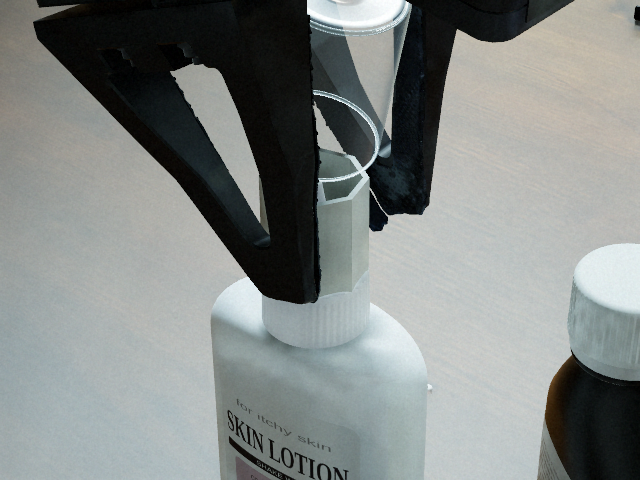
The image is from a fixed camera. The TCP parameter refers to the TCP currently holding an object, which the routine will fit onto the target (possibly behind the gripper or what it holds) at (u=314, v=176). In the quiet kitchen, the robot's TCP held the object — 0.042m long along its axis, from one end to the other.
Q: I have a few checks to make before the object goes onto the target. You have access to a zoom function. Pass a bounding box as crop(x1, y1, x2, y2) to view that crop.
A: crop(170, 0, 520, 350)
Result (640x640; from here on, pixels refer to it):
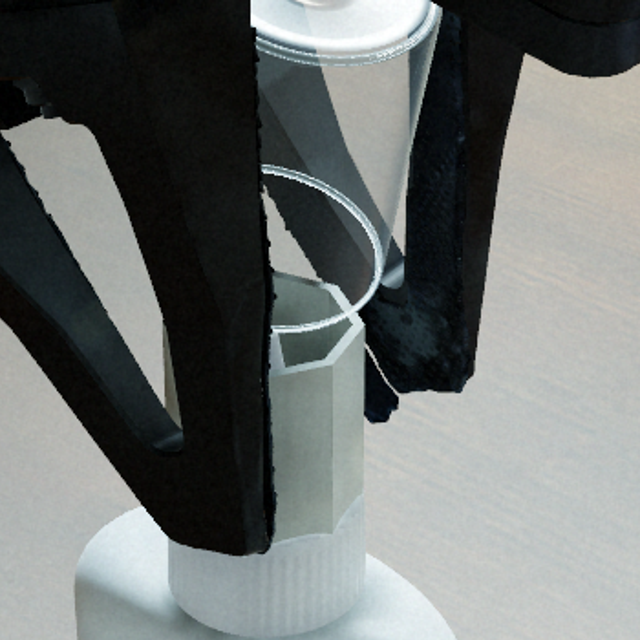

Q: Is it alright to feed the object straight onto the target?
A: No. Swing the object's rear end 9 degrees to the left and 10 degrees further from the camera, pivoting on its lower end. Then slide it straight on.
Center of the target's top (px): (263, 323)
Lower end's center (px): (261, 247)
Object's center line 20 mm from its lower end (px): (286, 124)
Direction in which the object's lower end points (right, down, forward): [-0.16, 0.70, 0.70]
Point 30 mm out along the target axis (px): (260, 115)
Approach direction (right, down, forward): [0.01, 0.82, 0.58]
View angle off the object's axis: 49 degrees
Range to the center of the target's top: 38.2 cm

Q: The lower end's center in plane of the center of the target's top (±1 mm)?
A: No
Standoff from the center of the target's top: 11.6 mm
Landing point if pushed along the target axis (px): (262, 325)
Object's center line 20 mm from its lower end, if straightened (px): (259, 106)
